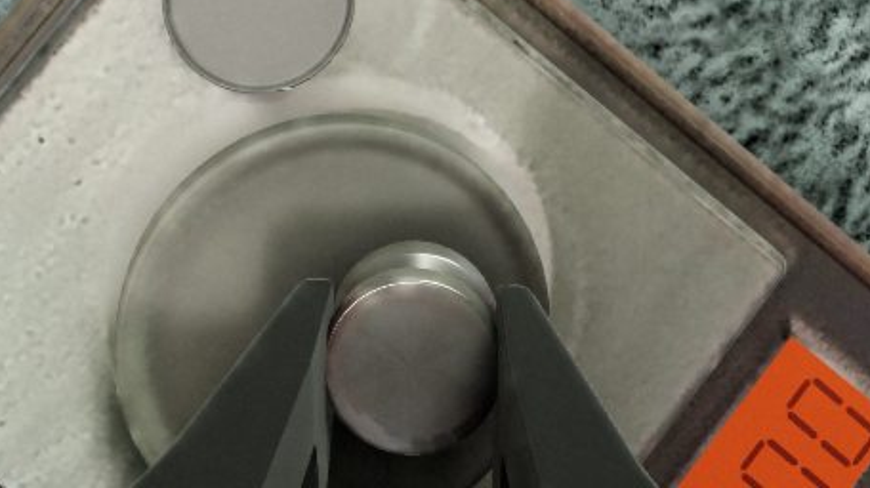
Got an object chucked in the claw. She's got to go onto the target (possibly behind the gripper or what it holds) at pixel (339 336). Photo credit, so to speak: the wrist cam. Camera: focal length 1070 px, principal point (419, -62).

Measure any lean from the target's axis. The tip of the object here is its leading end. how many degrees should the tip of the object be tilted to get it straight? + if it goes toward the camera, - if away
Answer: +5°
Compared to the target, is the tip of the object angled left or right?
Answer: Right.
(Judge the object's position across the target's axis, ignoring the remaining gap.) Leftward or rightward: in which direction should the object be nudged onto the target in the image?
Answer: Leftward
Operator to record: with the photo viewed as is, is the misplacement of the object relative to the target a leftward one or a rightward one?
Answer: Rightward
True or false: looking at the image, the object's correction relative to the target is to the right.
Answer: False
